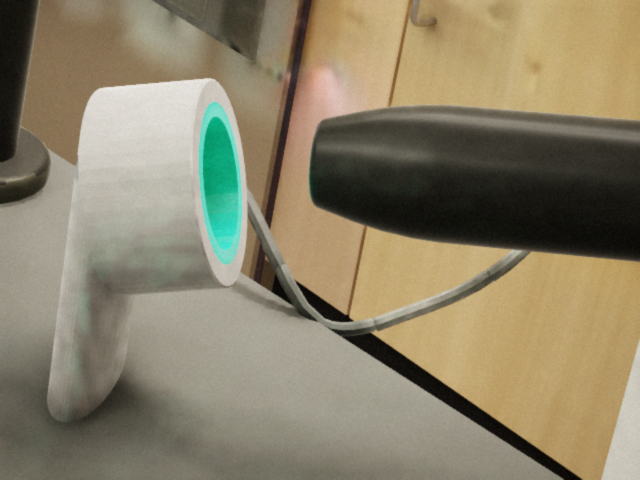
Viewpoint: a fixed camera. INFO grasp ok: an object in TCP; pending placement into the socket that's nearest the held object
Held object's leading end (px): (315, 162)
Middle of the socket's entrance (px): (221, 183)
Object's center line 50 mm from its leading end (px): (491, 177)
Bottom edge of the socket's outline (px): (226, 250)
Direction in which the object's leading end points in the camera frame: [-0.98, -0.09, 0.16]
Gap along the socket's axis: 0.0269 m
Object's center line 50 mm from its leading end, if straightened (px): (490, 148)
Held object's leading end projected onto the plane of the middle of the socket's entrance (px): (224, 169)
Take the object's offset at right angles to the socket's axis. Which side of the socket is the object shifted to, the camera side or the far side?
The far side, 4.5 mm.
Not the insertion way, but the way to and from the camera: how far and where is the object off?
4.5 mm too far from the camera
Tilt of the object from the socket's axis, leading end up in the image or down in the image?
Up
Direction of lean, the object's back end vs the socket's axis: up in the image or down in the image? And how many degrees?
Down, 9°
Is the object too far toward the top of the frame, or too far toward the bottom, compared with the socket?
Too far toward the top
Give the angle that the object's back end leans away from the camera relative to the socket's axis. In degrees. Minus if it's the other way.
3
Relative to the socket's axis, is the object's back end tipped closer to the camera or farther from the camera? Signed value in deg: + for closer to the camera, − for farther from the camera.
-3
